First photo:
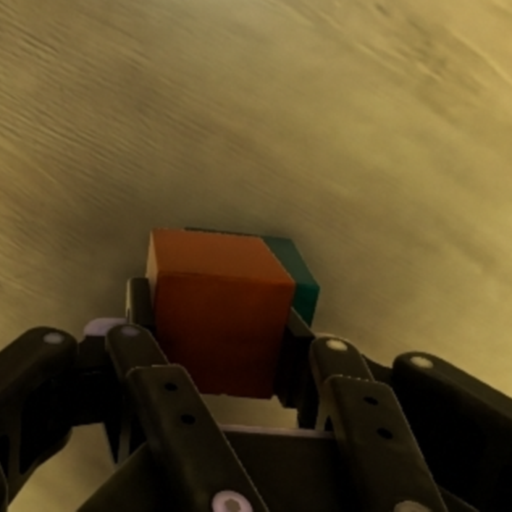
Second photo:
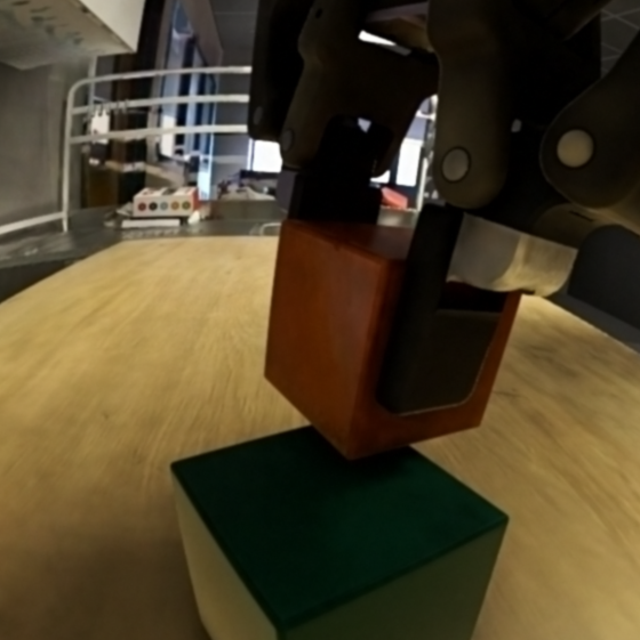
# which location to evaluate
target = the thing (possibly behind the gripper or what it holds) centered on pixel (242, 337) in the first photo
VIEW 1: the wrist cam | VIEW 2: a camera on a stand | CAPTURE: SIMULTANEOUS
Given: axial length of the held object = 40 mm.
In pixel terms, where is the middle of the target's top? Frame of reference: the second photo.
(331,487)

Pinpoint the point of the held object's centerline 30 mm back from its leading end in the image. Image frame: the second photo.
(395,281)

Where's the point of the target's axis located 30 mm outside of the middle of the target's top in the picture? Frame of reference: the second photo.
(341,335)

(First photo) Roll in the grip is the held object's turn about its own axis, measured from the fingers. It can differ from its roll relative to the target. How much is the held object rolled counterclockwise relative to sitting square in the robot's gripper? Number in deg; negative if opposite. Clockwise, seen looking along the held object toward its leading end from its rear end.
-1

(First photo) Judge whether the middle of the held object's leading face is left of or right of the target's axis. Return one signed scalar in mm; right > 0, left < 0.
-12.3

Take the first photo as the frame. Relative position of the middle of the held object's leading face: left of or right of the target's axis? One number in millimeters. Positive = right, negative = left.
-12.3

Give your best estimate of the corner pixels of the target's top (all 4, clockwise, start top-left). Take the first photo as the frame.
(185,270), (322,287), (294,399), (169,383)

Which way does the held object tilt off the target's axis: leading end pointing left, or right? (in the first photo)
left

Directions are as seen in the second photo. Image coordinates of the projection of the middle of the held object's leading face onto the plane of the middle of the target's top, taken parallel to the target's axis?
(368,419)

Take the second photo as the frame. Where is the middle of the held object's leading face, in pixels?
(370,401)

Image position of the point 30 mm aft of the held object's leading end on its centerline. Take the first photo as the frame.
(211,322)

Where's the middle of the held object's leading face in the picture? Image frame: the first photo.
(198,281)

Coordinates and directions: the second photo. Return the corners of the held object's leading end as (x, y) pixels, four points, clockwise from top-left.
(261,378), (385,361), (481,428), (348,463)

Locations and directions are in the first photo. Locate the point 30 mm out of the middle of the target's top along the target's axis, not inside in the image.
(253,387)

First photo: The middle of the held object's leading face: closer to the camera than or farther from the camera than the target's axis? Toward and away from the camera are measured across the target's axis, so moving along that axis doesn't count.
closer

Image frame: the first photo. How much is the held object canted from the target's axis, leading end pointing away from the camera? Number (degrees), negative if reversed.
1

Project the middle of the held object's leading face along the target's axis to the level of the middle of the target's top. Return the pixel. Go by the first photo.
(198,276)

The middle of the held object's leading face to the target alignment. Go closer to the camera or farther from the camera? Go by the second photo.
closer

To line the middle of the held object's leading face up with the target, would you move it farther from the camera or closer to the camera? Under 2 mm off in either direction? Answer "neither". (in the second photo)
closer
